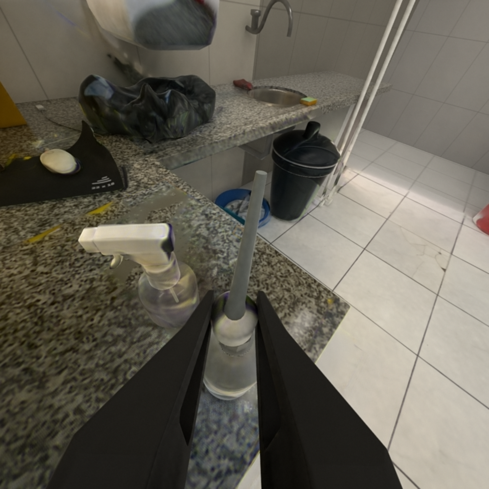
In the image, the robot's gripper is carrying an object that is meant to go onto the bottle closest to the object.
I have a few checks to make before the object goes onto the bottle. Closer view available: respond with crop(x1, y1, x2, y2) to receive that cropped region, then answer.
crop(170, 220, 300, 350)
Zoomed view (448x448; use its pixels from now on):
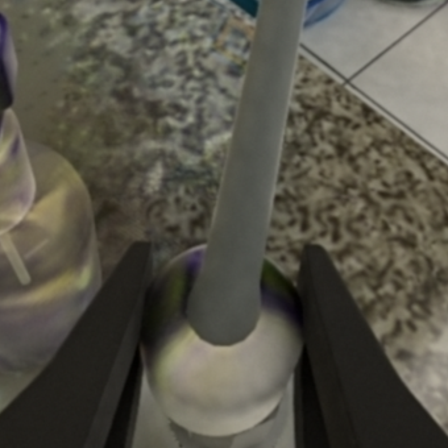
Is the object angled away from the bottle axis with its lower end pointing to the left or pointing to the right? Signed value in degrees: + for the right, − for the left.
1
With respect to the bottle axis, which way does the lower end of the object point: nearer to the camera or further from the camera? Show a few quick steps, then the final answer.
Lower end at x=218, y=355
50 mm back along its center line: x=233, y=230
If it were straight, that would be at x=245, y=204
The difference has a component of 27.4 px nearer to the camera
At about 7.64 px/mm, that's 27.4 / 7.64 = 3.6 mm
Its back end leans asin(3.6 / 50) = 4° that way, so its lower end points further from the camera
Final answer: Further
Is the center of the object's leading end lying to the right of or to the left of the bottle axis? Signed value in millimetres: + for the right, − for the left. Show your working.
Lower end at x=218, y=355, bottle at x=234, y=374
Gap along the axis ≈ 9.7 mm
Pushed straight on, it lands at x=215, y=374
Its miss has a component of 19.0 px to the left
Scale that way ≈ 5.52 px/mm
Offset = 19.0 / 5.52 = 3.4 mm
Final answer: -3.4
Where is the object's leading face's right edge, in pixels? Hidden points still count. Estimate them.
x=290, y=371
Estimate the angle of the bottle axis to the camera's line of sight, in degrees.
18
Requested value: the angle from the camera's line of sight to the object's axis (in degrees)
15
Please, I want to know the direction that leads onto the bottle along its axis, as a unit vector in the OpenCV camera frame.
[-0.10, 0.64, 0.76]
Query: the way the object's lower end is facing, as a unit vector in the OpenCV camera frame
[-0.08, 0.59, 0.80]
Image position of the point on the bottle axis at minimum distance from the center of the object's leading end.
x=239, y=356
